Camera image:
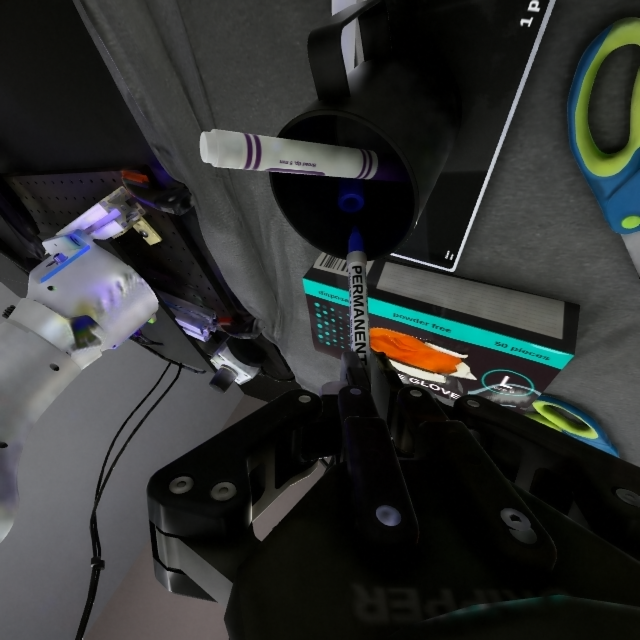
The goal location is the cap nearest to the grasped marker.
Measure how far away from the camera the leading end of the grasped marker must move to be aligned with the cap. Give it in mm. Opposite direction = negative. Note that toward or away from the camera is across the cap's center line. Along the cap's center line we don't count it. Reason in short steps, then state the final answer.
Leading end at (355, 226), cap at (351, 203)
Gap along the axis ≈ 15.7 mm
Pushed straight in, it lands at (354, 206)
Its miss has a component of 3.4 px farther from the camera
Scale that way ≈ 1.18 px/mm
Offset = 3.4 / 1.18 = 2.9 mm
Answer: -2.9
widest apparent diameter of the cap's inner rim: 15 px
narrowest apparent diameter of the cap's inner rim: 11 px
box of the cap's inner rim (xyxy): [343, 197, 358, 209]
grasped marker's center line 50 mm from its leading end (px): (358, 297)
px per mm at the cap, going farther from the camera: 1.2
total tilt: 1 deg
